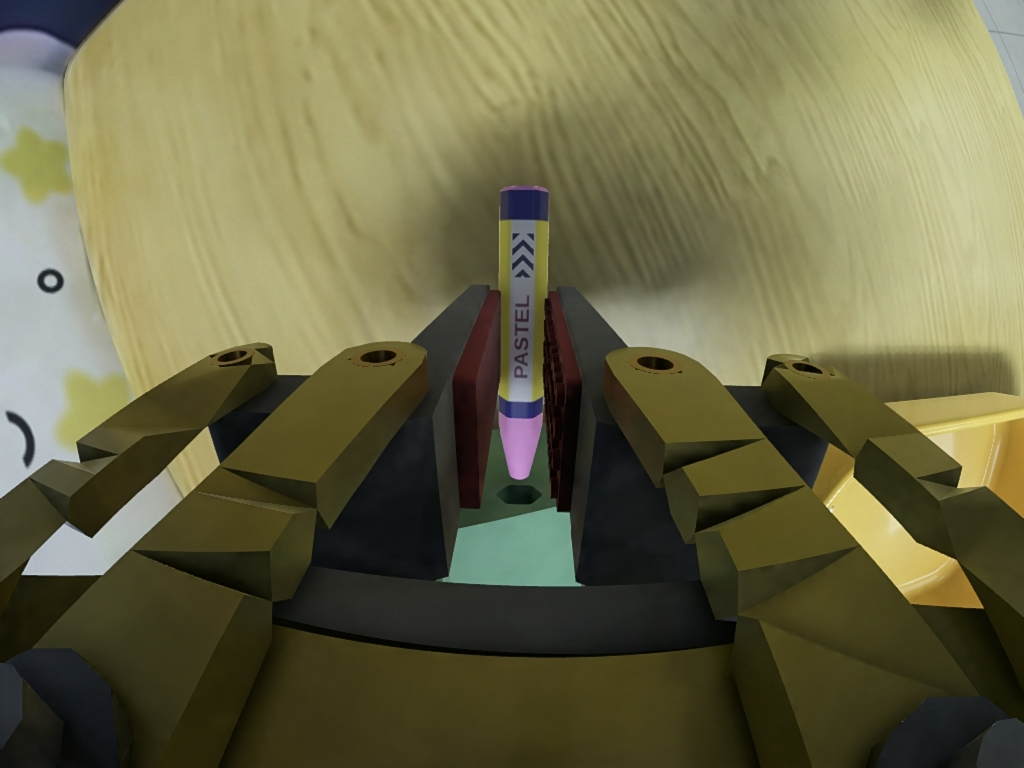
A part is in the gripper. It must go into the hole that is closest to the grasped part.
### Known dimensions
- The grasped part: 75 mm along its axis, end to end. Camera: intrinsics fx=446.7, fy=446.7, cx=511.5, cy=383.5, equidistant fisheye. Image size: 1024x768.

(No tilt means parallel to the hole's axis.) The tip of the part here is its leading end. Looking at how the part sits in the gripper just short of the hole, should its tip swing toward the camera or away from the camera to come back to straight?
Its tip should swing 4° toward the camera.
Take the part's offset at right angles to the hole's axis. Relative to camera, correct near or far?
Near
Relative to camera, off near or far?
Far
